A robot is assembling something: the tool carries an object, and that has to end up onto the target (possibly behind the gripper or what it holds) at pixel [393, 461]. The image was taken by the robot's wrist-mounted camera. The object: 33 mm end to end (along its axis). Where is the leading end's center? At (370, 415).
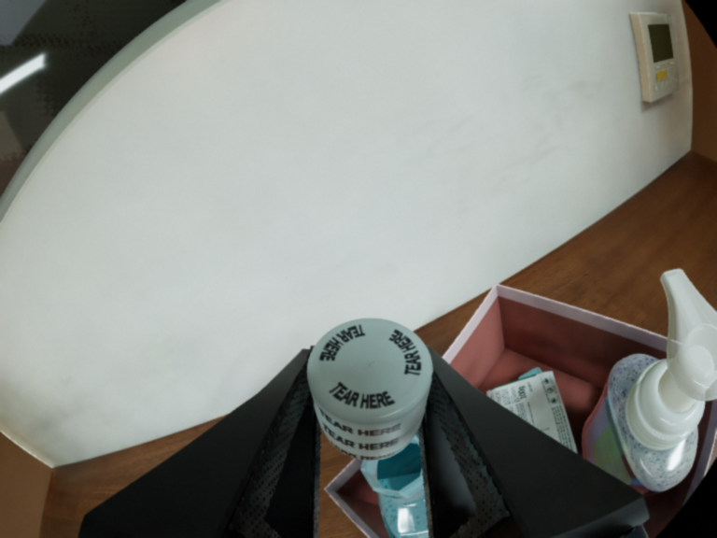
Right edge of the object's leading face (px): (418, 413)
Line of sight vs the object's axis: 23°
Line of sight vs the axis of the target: 24°
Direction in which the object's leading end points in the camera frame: [0.04, 0.77, 0.63]
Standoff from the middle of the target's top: 22.7 mm
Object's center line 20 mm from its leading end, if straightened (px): (343, 389)
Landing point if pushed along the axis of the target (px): (393, 437)

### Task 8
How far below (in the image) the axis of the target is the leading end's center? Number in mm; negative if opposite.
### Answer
-10.3

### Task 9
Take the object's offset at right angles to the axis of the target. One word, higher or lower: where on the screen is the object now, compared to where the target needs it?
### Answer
higher

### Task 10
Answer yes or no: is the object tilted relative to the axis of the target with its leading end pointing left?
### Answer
Yes
